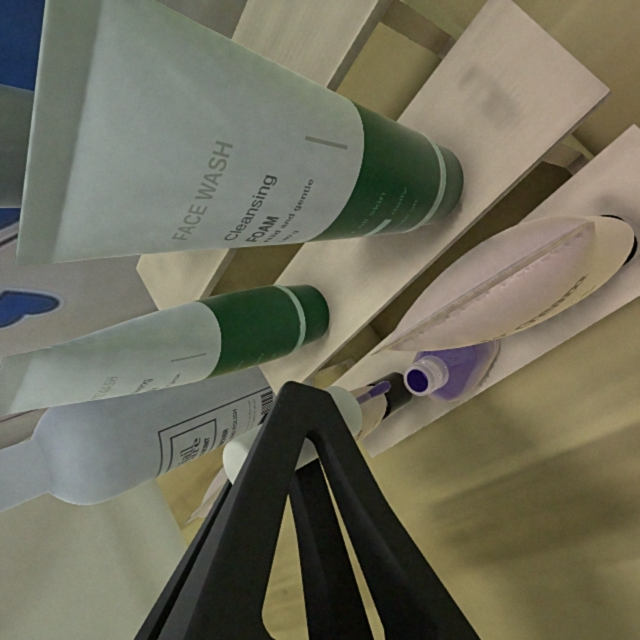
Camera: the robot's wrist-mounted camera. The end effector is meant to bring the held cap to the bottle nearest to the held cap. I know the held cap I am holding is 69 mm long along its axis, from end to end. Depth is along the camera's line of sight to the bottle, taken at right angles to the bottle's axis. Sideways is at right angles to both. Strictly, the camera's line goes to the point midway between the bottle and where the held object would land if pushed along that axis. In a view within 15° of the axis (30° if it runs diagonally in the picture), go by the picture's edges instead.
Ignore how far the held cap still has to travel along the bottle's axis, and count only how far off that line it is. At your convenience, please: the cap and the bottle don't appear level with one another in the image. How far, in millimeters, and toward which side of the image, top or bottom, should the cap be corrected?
Toward the bottom, 4 mm
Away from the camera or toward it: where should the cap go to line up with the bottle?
Toward it
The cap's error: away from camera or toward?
Away from the camera.
